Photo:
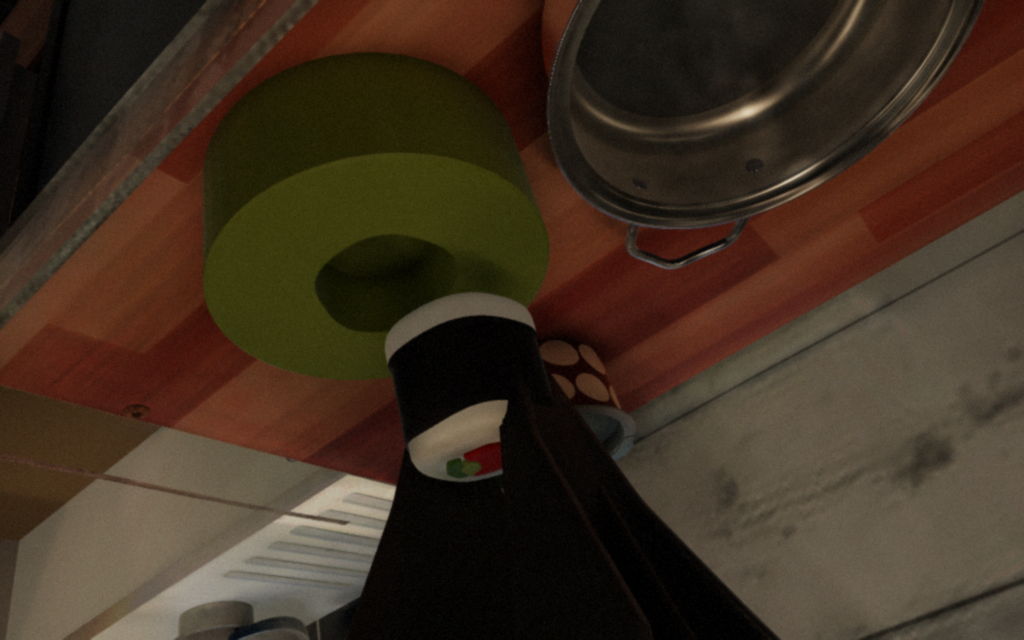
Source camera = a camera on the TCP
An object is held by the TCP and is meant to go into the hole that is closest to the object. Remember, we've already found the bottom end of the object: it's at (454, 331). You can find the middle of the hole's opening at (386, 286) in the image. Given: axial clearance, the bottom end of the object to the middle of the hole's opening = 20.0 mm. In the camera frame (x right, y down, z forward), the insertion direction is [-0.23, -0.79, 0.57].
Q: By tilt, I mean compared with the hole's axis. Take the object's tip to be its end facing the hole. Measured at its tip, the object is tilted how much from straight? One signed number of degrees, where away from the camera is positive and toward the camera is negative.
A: -5°
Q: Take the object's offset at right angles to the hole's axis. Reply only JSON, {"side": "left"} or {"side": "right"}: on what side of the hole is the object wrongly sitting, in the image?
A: {"side": "right"}
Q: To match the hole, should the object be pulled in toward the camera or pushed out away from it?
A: Pushed out
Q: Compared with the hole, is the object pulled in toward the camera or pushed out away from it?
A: Pulled in
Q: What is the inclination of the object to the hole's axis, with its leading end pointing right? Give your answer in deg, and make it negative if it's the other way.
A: 0
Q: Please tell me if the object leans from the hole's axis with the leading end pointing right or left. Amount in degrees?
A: 0 deg
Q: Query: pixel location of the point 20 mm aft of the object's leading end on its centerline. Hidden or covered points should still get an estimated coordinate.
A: (473, 411)
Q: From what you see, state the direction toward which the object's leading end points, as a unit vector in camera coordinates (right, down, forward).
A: [-0.24, -0.84, 0.49]
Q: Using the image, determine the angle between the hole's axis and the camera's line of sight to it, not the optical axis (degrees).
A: 51
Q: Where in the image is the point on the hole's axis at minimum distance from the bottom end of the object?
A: (398, 353)
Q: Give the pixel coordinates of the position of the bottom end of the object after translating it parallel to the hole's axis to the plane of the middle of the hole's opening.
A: (438, 265)
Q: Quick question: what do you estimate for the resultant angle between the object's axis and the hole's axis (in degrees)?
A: 5
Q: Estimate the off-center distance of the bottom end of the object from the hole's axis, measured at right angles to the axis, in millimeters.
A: 14.0
